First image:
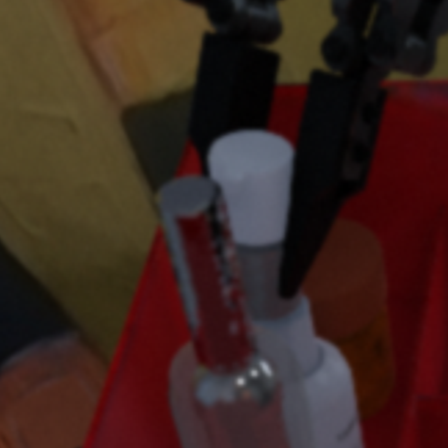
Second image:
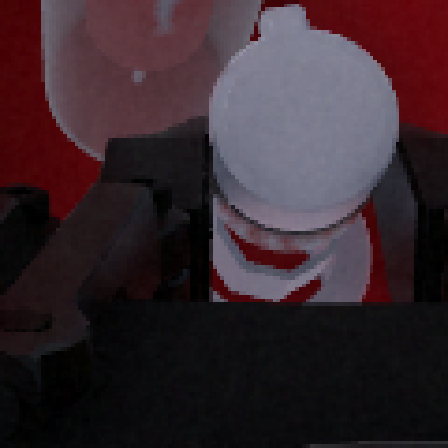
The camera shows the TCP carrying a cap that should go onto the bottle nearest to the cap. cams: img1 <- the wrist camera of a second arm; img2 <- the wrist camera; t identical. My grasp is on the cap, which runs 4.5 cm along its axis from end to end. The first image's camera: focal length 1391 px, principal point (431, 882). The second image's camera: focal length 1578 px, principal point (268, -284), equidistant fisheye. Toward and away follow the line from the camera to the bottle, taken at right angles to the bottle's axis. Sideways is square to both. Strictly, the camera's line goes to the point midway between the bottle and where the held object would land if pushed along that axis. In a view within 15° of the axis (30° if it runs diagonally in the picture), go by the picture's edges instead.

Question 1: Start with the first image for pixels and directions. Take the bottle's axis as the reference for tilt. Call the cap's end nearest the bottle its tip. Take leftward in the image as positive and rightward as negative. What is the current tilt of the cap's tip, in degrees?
7.7°
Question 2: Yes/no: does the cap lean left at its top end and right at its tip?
no
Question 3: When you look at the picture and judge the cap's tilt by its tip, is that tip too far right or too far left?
The tip is too far left.
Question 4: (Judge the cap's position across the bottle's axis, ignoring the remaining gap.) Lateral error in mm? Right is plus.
-4 mm
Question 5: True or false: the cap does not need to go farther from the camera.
False
